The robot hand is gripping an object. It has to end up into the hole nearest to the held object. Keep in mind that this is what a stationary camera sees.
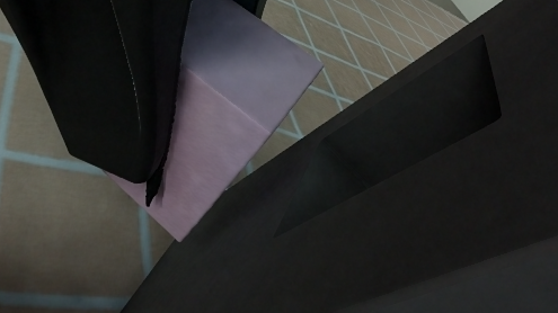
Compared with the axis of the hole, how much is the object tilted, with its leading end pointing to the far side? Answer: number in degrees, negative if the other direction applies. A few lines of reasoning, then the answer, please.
If it were straight, the object would be seen about 81° from end-on
It's seen about 88° from end-on
Its tail end leans 88 - 81 = 7° to the far side, so its leading end points to the near side
Answer: -7
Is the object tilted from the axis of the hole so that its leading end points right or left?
Right
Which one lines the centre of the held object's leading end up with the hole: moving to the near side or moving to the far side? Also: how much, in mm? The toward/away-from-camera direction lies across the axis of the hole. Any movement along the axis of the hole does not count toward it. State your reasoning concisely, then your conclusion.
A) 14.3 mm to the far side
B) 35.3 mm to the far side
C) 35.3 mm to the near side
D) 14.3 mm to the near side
Leading end at [255, 154], hole at [380, 133]
Gap along the axis ≈ 9.5 mm
Pushed straight in, it lands at [286, 186]
Its miss has a component of 20.5 px to the far side
Scale that way ≈ 1.43 px/mm
Offset = 20.5 / 1.43 = 14.3 mm
Answer: D
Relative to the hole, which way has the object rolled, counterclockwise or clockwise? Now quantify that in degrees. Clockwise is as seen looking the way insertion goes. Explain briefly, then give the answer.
Across its leading end, its midline runs from [215, 199] to [306, 96]
Matched to the hole, that would run from [214, 201] to [307, 95]
So it's rolled about 2° clockwise
Answer: Clockwise, 2 deg
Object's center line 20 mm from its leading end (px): [187, 97]
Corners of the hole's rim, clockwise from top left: [319, 141], [483, 33], [502, 117], [272, 239]
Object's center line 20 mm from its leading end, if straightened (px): [193, 88]
